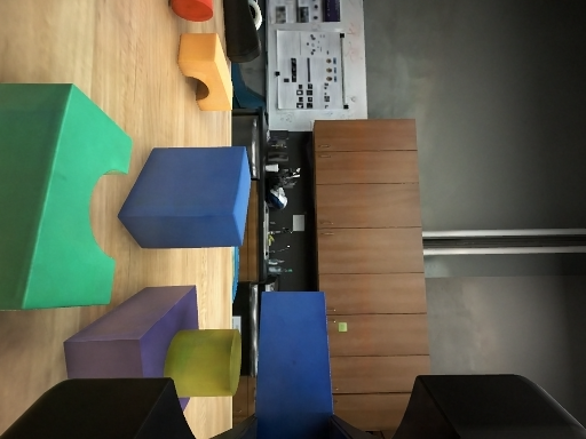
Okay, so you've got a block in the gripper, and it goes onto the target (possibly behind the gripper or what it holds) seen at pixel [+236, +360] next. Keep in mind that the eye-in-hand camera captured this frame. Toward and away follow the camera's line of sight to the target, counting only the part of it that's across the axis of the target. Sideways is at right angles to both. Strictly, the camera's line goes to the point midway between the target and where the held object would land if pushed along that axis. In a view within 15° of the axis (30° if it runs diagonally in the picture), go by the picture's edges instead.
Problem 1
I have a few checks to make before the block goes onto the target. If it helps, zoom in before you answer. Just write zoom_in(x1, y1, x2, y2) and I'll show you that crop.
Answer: zoom_in(160, 189, 410, 439)
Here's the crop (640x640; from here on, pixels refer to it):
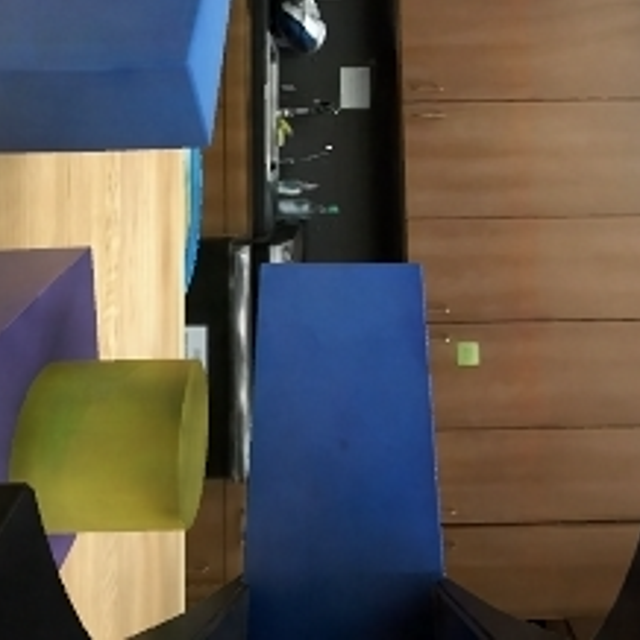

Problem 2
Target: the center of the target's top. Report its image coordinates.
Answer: (195, 439)

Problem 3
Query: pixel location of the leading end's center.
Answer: (265, 463)

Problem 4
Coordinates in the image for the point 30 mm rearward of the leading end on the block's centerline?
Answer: (389, 462)

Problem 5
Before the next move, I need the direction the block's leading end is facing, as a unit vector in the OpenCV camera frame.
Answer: [-1.00, 0.00, -0.01]

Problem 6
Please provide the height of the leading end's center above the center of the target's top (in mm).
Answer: 18.2 mm

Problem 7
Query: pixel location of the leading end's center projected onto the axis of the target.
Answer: (268, 437)

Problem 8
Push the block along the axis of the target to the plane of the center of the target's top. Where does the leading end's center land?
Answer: (189, 465)

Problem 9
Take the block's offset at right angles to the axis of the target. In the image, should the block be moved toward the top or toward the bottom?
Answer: Top

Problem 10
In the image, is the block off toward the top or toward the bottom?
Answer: Bottom

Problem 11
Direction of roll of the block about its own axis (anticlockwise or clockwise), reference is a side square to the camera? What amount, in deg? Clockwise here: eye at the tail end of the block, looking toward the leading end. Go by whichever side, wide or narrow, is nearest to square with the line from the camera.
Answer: clockwise, 3°

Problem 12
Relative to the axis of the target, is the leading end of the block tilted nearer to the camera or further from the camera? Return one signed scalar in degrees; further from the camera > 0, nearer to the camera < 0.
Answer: -1

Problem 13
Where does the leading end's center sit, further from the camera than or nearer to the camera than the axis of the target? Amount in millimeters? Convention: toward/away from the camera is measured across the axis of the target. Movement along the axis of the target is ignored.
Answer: Can't tell exactly from this view: probably between 16.0 mm nearer and 0.0 mm. I'd look again from closer, or from another side.
